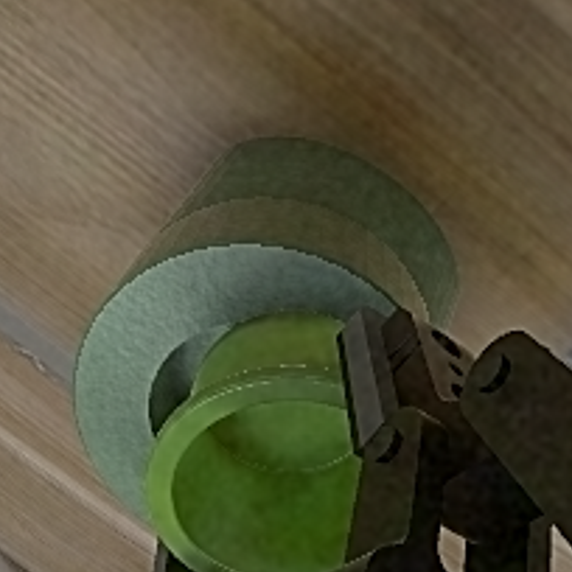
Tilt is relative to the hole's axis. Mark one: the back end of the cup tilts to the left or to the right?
right
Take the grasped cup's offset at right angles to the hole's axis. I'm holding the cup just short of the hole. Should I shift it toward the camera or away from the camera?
I should shift it away from the camera.
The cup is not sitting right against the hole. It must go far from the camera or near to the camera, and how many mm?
Far from the camera, by 10.9 mm.
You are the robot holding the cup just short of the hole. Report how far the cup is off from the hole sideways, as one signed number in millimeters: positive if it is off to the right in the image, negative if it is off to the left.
+7.0 mm
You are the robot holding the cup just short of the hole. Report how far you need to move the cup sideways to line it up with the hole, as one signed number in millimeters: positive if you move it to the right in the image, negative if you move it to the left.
-7.0 mm
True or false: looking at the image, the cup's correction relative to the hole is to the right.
False
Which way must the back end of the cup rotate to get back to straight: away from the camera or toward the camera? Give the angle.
Toward the camera, 3°
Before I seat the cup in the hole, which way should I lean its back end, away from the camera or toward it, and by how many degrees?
Toward the camera, by 3 degrees.
